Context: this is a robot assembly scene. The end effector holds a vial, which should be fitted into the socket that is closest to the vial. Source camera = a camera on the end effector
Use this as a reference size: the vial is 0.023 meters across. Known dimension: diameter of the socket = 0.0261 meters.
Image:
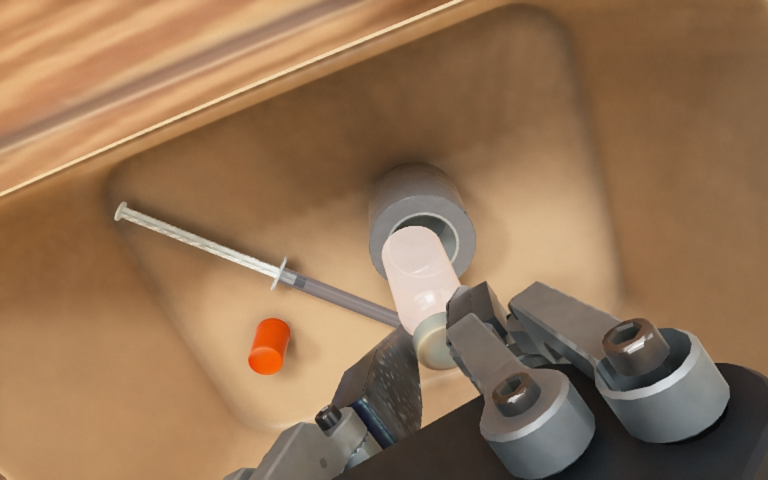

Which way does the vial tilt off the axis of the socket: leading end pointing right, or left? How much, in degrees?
6.5° left
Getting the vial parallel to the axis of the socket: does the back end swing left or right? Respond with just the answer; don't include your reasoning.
left
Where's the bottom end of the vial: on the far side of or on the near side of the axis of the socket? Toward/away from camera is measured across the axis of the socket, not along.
near side
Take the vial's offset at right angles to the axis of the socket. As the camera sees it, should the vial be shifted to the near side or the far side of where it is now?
the far side
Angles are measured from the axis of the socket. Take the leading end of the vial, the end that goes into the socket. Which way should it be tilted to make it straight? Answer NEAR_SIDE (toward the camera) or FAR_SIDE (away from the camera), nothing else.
FAR_SIDE
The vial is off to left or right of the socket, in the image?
Left
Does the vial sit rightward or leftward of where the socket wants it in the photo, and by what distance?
Leftward, 5 mm
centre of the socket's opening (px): [422, 246]
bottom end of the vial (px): [410, 249]
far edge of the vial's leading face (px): [414, 271]
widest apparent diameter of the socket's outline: 68 px
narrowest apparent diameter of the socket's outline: 60 px
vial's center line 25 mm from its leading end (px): [426, 291]
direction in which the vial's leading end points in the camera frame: [-0.18, -0.57, 0.80]
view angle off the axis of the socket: 26.6°
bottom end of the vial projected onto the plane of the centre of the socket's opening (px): [409, 244]
